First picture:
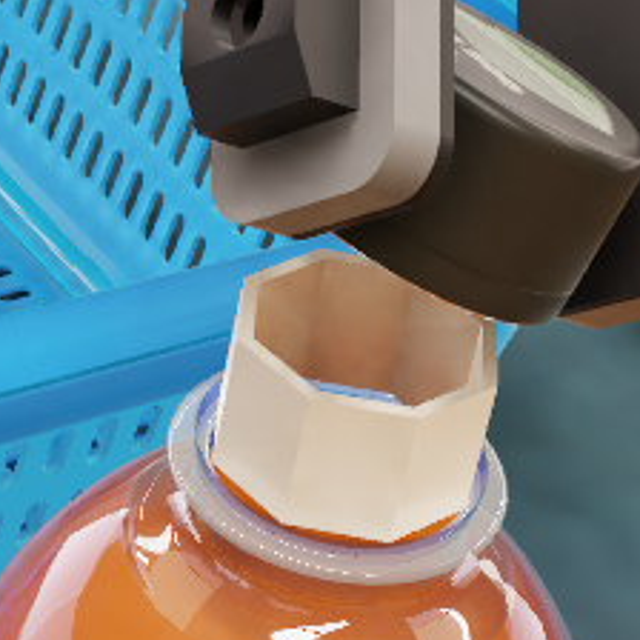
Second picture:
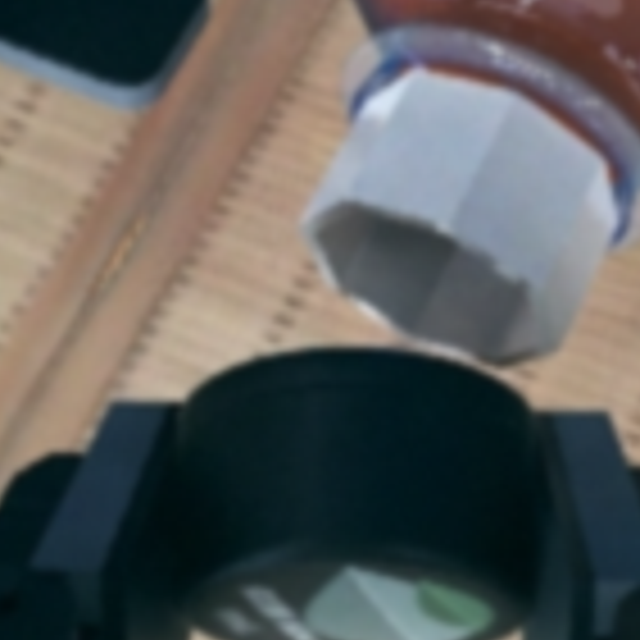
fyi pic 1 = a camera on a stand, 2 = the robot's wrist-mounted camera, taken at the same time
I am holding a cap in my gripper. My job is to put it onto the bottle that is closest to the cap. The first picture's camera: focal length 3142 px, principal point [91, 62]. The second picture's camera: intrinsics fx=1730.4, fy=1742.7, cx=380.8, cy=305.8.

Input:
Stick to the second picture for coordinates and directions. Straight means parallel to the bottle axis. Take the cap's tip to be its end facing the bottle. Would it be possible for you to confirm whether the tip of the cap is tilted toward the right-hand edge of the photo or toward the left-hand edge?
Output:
It is tilted toward the left-hand edge.

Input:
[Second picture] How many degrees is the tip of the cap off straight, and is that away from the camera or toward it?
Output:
7°, away from the camera

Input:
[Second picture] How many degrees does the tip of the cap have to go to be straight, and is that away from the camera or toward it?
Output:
7°, toward the camera

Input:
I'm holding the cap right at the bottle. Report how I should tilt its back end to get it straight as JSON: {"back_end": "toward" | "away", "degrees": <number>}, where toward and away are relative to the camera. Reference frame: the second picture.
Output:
{"back_end": "away", "degrees": 7}

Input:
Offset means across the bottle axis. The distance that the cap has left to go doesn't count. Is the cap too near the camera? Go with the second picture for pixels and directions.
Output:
No
